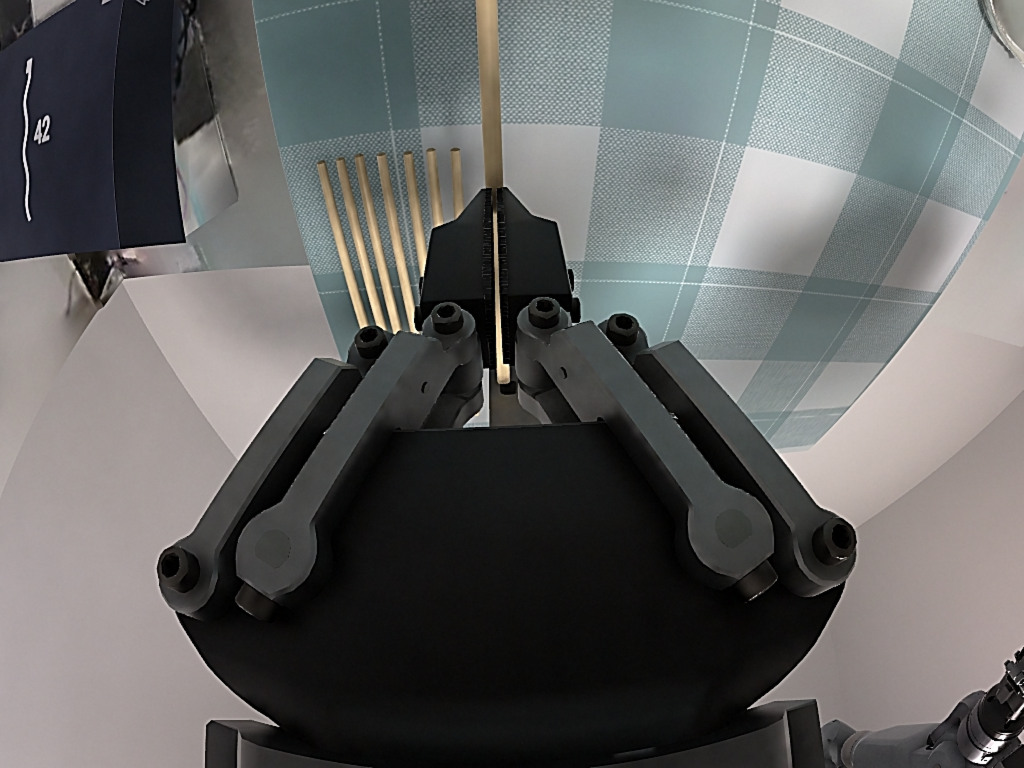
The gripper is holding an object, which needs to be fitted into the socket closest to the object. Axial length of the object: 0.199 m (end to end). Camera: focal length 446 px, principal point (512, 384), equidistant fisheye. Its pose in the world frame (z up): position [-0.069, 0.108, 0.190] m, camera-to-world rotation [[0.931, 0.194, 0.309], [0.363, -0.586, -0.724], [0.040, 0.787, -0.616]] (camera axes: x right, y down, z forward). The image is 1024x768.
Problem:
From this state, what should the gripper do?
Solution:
Tilt the object's back end 3 degrees away from the camera, pivoting on its leading end. Shift the object 2.2 mm right and 3.3 mm toward the camera. Then guide it straight in.
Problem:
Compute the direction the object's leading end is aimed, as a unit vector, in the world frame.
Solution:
[0.38, -0.92, -0.06]
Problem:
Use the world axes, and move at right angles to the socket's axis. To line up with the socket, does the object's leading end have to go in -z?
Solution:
no
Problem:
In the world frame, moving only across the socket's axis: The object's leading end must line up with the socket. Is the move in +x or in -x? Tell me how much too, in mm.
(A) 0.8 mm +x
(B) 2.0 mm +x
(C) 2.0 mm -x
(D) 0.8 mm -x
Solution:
B
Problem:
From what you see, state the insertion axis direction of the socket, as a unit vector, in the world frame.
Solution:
[0.36, -0.93, 0.00]
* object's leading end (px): (503, 379)
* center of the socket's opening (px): (508, 387)
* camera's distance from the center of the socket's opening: 20.2 cm
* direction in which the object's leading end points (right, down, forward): [0.01, 0.57, 0.82]
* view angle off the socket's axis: 38 degrees
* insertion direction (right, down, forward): [0.00, 0.62, 0.79]
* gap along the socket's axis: 1.8 mm
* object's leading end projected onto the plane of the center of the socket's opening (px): (503, 381)
